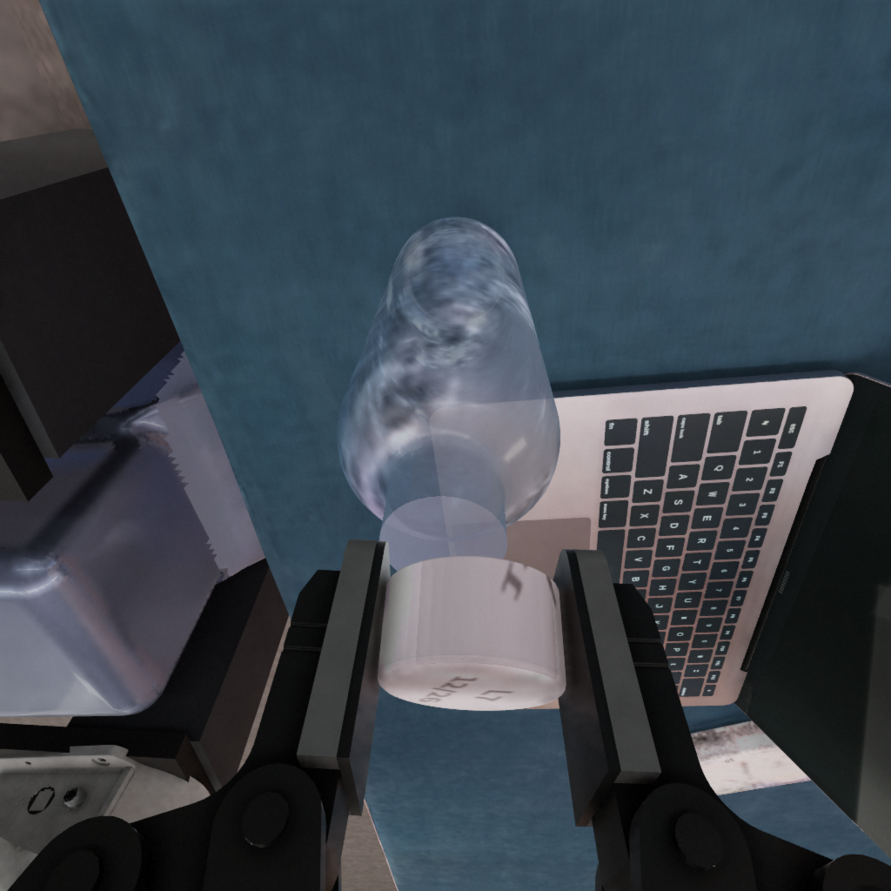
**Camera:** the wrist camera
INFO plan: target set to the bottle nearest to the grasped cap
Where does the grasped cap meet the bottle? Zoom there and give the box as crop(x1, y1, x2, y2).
crop(320, 460, 620, 760)
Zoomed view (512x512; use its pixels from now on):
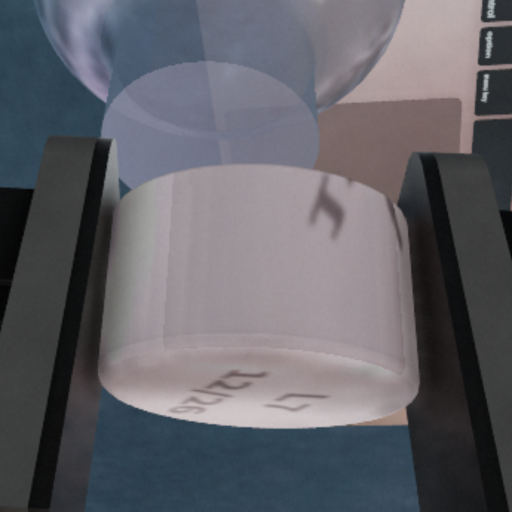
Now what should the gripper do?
Swing the grasped cap's rear end 17° nearer to the camera, pivoting on its leading end. Shift the grasped cap 5.9 mm to the left and 1.4 mm nearer to the camera. Then slide it straight on.
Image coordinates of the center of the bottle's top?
(209, 143)
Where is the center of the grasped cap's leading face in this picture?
(258, 227)
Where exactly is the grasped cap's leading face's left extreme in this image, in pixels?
(113, 220)
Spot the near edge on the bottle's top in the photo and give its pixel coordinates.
(210, 60)
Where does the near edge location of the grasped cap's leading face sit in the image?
(264, 162)
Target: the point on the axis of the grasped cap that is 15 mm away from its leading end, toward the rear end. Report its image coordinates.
(255, 371)
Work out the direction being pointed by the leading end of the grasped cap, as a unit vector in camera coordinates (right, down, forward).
[0.05, -0.79, 0.61]
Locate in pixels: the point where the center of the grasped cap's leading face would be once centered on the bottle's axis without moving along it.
(205, 217)
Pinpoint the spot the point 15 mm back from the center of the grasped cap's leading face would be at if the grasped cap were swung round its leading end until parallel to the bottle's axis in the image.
(258, 353)
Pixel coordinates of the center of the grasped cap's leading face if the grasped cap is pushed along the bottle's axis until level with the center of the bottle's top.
(258, 153)
